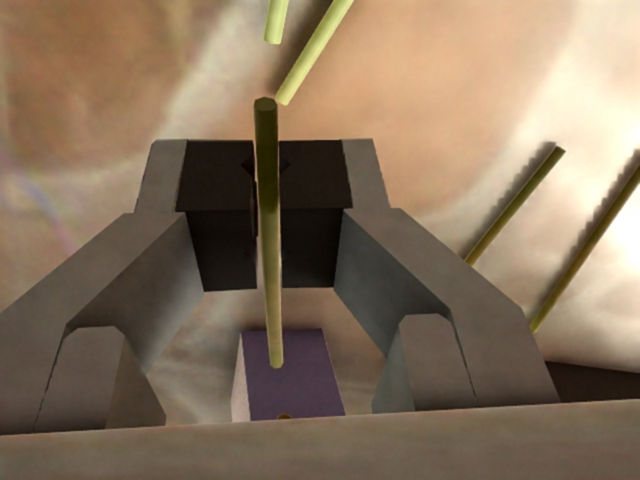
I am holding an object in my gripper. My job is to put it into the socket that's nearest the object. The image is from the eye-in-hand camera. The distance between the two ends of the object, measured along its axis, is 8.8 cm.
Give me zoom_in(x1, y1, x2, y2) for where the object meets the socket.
zoom_in(150, 250, 360, 460)
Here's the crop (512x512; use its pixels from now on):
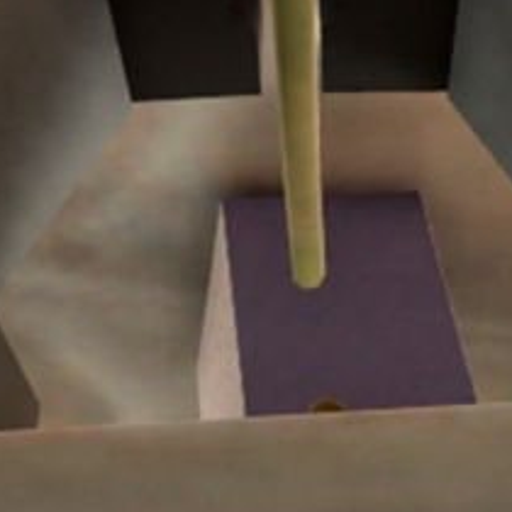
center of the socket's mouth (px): (328, 416)
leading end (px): (308, 274)
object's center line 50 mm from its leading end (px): (297, 26)
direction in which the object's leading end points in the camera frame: [-0.05, 0.62, 0.78]
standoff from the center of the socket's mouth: 32.5 mm
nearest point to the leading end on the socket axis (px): (369, 273)
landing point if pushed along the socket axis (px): (275, 418)
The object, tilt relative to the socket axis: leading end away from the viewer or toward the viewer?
away
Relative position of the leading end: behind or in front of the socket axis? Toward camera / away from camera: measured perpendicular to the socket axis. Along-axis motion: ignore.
in front
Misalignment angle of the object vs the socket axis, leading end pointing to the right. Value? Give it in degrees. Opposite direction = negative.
+6
